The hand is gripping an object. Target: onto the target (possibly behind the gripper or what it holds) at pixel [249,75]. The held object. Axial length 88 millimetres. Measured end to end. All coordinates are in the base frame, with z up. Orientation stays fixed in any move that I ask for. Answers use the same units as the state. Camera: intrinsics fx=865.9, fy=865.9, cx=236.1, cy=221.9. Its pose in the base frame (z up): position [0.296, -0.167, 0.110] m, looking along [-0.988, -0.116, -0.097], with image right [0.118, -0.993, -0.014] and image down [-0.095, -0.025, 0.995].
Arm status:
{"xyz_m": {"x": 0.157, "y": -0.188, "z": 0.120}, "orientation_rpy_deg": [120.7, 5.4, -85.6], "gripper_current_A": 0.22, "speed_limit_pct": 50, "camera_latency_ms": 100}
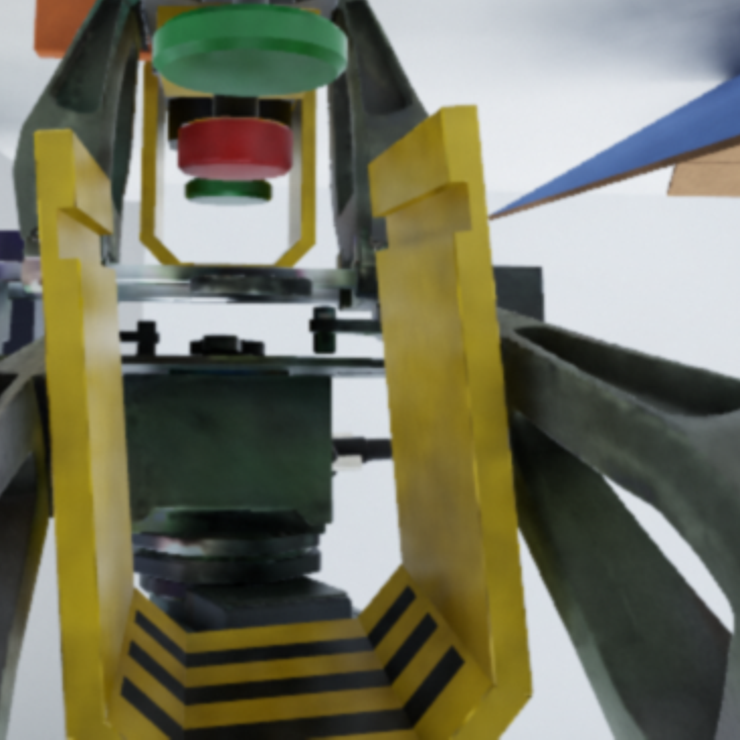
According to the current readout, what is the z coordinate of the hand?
0.120 m
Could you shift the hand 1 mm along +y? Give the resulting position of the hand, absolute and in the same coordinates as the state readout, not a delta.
{"x": 0.157, "y": -0.187, "z": 0.120}
